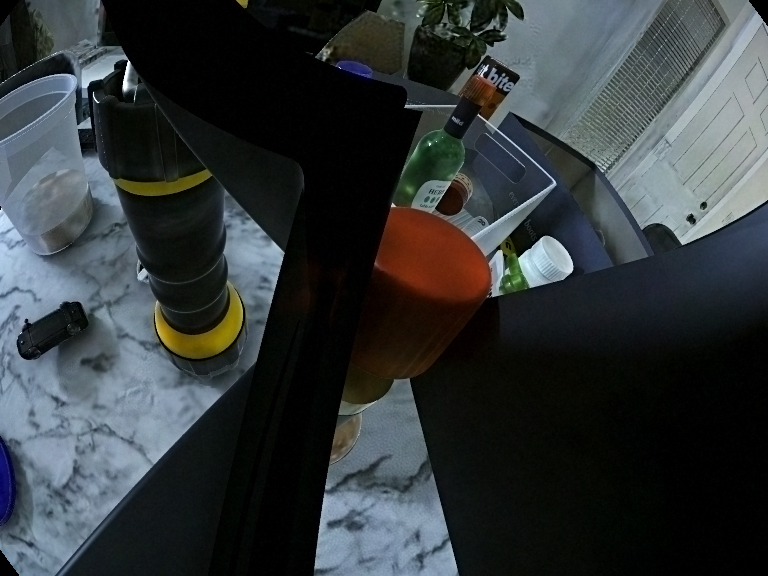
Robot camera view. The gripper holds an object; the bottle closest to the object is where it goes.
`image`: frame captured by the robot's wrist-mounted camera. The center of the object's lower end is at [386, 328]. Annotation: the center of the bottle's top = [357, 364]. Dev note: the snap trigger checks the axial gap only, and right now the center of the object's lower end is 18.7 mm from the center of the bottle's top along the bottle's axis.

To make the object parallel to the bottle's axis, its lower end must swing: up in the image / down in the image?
Up
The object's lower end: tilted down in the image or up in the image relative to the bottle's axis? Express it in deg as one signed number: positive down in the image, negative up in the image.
10
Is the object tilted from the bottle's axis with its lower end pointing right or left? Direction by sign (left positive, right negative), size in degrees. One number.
-1
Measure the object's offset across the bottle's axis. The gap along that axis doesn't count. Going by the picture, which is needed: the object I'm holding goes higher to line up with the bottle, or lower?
lower
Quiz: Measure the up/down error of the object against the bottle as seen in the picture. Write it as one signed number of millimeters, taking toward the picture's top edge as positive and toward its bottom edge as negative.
+1.5 mm
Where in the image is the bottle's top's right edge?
[395, 369]
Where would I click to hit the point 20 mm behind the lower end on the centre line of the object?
[427, 255]
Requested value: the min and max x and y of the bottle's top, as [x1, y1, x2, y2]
[316, 328, 395, 404]
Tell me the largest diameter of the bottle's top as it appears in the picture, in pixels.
82 px
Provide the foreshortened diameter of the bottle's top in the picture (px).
73 px
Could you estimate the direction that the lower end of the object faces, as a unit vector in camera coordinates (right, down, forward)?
[-0.33, 0.67, 0.67]
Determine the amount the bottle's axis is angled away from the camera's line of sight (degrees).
25°
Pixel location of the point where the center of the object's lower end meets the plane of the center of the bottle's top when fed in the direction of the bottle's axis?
[359, 359]
